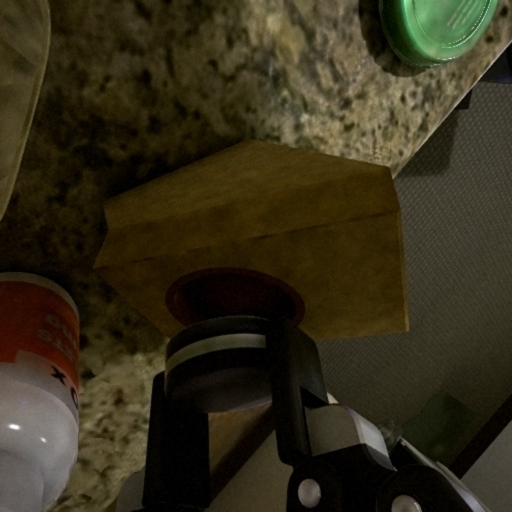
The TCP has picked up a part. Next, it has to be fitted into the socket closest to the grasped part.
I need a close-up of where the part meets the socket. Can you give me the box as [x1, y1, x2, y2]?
[80, 200, 310, 430]
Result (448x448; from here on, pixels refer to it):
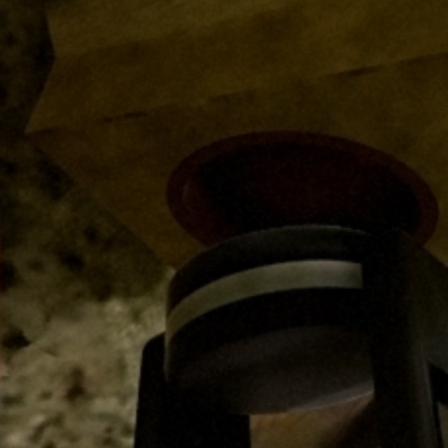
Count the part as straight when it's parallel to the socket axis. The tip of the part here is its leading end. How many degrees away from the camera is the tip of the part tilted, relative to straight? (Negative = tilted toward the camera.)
1.7°
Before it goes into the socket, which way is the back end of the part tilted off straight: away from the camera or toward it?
The back end is tilted 1.7° toward the camera.
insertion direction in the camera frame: [0.06, -0.77, 0.63]
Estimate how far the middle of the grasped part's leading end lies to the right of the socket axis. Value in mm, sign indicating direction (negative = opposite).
-0.9
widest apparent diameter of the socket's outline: 238 px
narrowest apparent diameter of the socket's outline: 124 px
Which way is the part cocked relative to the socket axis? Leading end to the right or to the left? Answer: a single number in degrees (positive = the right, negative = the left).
-11.7
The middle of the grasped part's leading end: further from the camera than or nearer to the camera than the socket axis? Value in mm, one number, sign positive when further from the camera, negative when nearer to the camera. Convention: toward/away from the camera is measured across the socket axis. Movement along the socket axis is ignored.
2.1
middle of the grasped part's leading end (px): (288, 286)
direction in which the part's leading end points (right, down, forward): [-0.14, -0.76, 0.63]
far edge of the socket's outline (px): (295, 267)
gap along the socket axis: 12.9 mm
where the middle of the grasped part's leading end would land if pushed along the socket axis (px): (296, 219)
